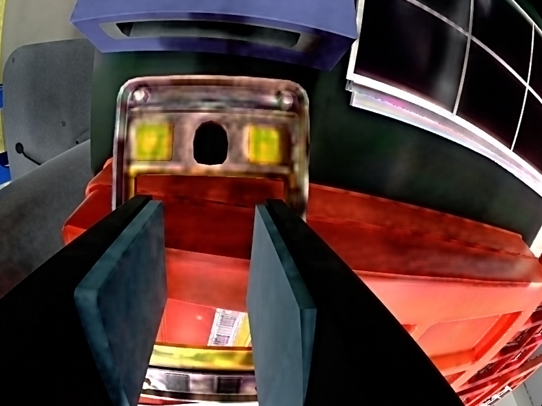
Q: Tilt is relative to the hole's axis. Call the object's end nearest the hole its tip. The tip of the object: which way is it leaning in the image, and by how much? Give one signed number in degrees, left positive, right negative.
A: 6°
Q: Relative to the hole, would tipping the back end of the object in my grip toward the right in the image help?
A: No
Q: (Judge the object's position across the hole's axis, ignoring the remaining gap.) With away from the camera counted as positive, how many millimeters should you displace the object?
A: 3.2 mm
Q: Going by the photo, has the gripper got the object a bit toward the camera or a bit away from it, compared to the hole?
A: A bit toward the camera, 3.2 mm.
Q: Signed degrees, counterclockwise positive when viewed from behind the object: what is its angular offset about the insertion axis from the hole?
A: -3
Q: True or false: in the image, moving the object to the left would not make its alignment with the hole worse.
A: True
